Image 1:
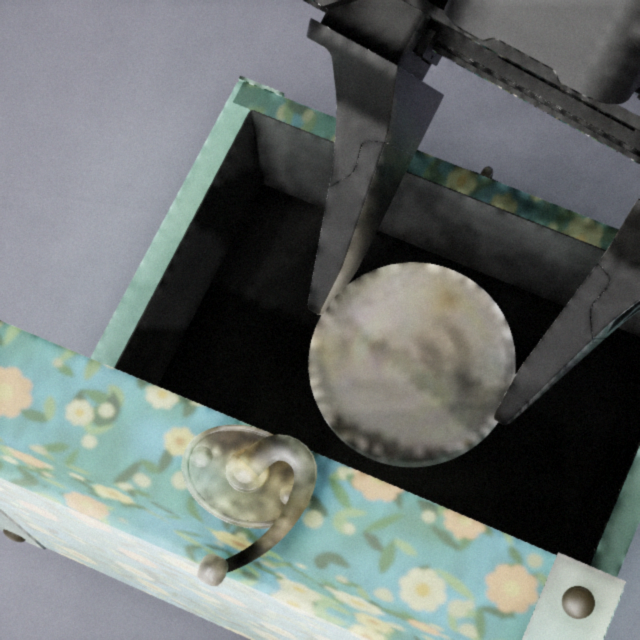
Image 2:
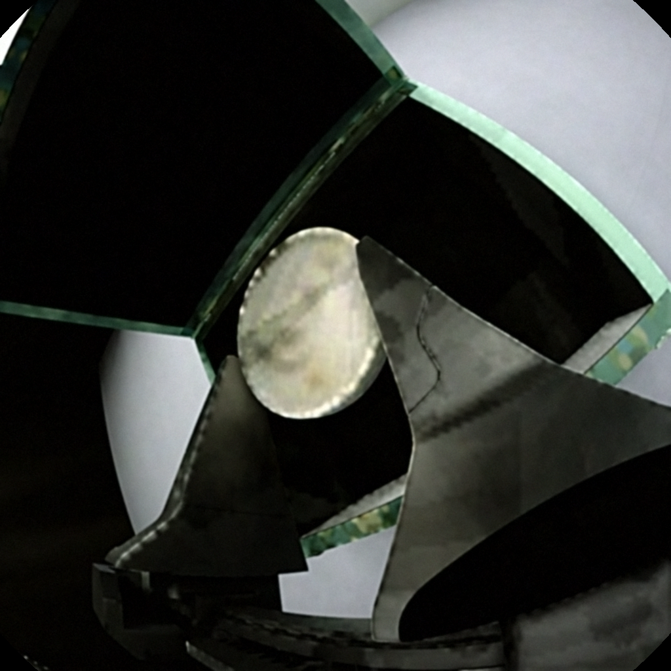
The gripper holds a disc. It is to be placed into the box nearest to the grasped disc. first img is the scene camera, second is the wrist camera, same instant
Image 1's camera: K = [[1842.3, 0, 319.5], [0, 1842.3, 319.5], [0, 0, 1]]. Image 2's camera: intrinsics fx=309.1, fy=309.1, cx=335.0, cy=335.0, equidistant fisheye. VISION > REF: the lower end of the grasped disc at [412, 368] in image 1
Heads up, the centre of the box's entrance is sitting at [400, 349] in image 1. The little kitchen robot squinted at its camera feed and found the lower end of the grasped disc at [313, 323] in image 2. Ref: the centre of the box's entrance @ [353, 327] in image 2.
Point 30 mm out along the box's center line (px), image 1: [400, 310]
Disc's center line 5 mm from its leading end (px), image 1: [411, 363]
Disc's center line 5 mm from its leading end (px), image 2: [302, 320]
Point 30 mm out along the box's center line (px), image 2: [286, 318]
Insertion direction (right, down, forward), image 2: [0.57, 0.05, 0.82]
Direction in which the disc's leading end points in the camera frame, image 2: [0.60, 0.15, 0.78]
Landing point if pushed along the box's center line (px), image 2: [329, 325]
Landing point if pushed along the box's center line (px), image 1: [412, 378]
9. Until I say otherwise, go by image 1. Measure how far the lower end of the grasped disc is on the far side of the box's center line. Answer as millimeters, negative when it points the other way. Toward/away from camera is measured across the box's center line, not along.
-8.5
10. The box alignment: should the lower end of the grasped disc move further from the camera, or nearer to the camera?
Further
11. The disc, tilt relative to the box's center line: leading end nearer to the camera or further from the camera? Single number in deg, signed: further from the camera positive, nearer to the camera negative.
5
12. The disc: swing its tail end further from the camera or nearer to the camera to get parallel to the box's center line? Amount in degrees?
5° further
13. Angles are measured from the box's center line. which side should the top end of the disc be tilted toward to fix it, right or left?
right
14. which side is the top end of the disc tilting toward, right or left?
left
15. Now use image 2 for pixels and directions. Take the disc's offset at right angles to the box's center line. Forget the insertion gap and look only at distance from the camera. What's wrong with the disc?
Too far from the camera.
